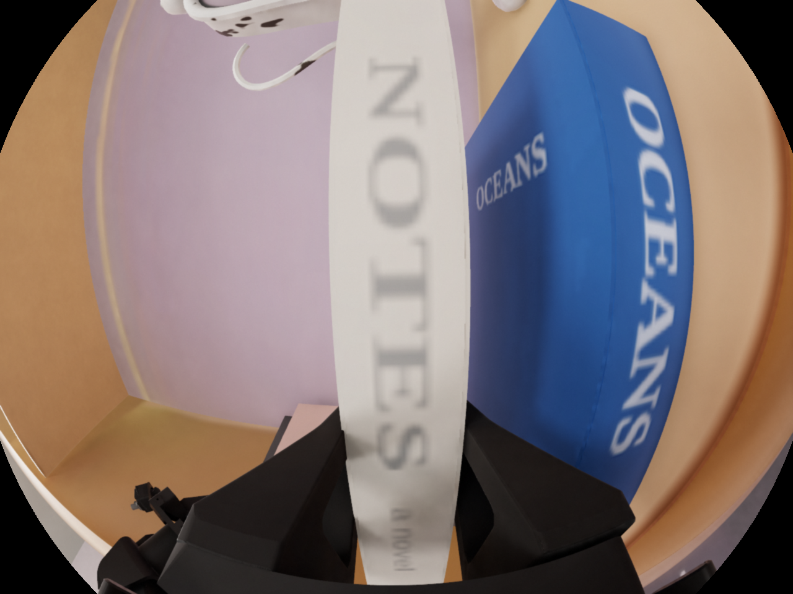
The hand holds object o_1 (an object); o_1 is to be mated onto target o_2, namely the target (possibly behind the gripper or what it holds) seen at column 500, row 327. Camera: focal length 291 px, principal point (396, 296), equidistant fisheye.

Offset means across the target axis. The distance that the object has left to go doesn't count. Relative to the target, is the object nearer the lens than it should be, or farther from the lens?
Farther
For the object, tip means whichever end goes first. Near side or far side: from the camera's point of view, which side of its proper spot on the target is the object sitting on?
Far side
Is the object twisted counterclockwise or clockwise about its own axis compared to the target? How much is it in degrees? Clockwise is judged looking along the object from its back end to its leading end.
counterclockwise, 1°
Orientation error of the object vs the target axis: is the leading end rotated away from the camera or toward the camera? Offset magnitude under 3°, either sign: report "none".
none
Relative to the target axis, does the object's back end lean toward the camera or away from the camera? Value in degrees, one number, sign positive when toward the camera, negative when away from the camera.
-1
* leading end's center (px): (431, 322)
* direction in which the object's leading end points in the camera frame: [1.00, -0.02, -0.01]
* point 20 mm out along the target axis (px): (462, 328)
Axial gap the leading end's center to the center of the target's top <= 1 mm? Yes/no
no
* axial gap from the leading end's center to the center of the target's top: 35 mm
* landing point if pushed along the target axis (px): (496, 321)
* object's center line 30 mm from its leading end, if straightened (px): (372, 323)
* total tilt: 1°
